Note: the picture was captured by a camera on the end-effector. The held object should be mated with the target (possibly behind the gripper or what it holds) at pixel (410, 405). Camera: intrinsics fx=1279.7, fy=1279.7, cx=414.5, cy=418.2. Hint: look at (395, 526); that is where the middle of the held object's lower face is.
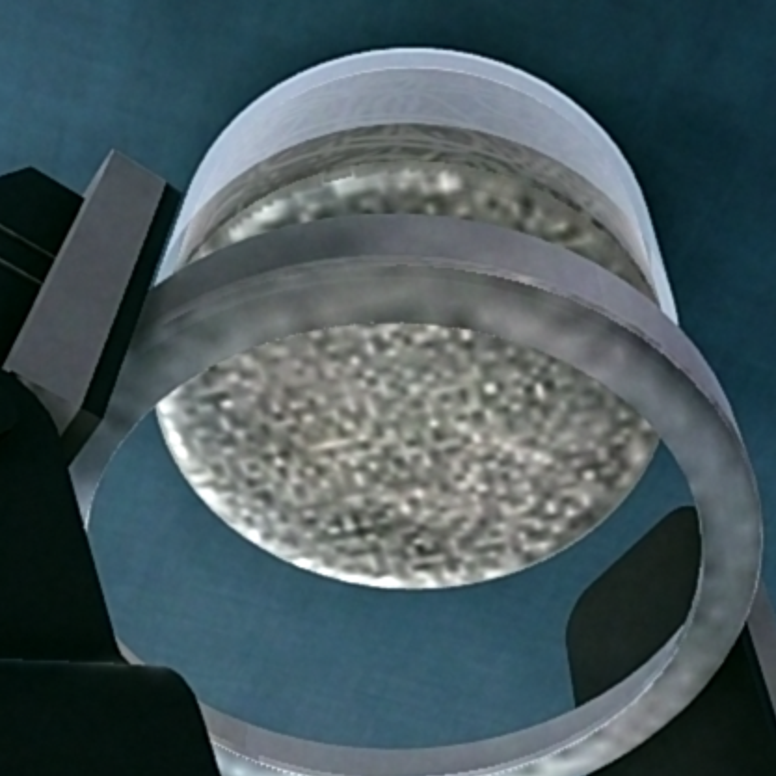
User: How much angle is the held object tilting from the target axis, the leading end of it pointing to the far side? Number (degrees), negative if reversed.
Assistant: 0
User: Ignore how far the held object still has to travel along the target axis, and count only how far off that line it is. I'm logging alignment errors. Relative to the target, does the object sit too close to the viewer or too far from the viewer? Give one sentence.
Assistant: It sits too close to the viewer.
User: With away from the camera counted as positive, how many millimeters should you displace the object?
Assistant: 4 mm
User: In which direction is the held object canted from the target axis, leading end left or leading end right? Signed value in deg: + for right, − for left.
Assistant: -1
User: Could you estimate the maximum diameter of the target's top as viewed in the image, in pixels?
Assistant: 523 px
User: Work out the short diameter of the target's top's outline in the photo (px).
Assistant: 426 px
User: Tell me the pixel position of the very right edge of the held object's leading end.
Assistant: (739, 534)
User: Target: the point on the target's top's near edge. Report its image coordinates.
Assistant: (420, 162)
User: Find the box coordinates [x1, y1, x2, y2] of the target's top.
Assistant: [151, 165, 669, 593]
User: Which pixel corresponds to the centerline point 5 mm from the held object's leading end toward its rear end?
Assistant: (394, 564)
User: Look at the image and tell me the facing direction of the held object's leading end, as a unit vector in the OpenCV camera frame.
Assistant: [-0.01, -0.58, 0.81]
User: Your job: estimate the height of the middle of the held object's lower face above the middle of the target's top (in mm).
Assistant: 24 mm
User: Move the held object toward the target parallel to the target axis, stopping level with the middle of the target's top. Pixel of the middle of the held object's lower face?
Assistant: (401, 374)
